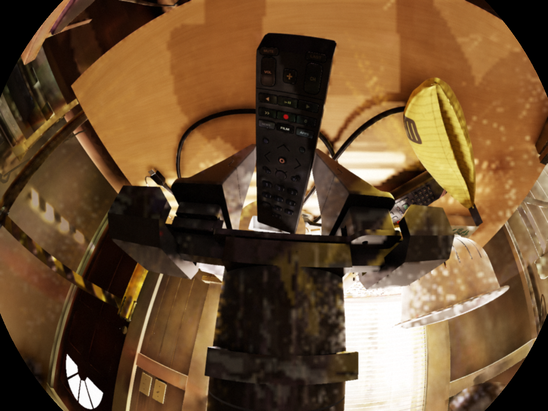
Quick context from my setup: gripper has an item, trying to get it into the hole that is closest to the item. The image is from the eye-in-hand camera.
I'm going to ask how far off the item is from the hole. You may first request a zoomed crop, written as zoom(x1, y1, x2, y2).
zoom(170, 40, 380, 250)
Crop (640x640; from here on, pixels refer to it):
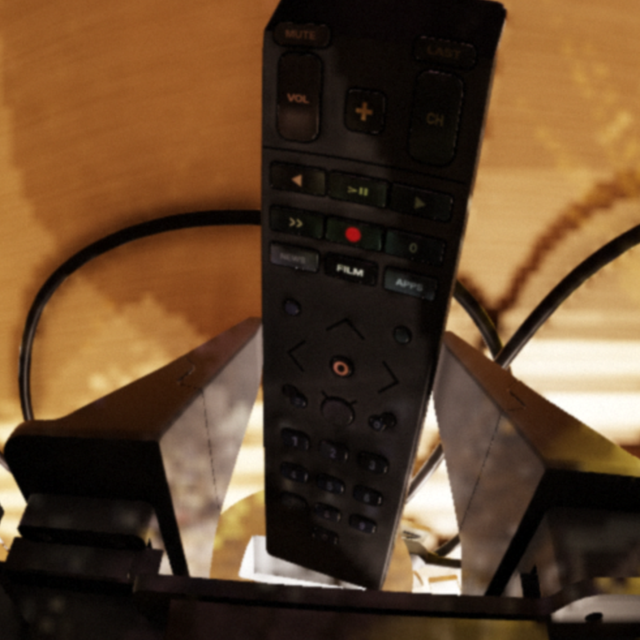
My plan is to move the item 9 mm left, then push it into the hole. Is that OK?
Not yet. Roll the item 12 degrees counterclockwise, as seen from its tail end. Then make that move, and push it straight in.
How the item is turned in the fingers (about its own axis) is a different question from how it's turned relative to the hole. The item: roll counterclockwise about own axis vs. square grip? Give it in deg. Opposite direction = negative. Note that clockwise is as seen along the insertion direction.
-18
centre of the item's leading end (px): (329, 557)
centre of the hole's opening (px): (305, 566)
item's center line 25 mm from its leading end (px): (334, 514)
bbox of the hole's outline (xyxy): [237, 534, 369, 600]
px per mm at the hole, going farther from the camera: 2.2
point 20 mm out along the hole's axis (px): (308, 534)
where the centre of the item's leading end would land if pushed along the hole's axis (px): (327, 570)
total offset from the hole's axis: 9 mm
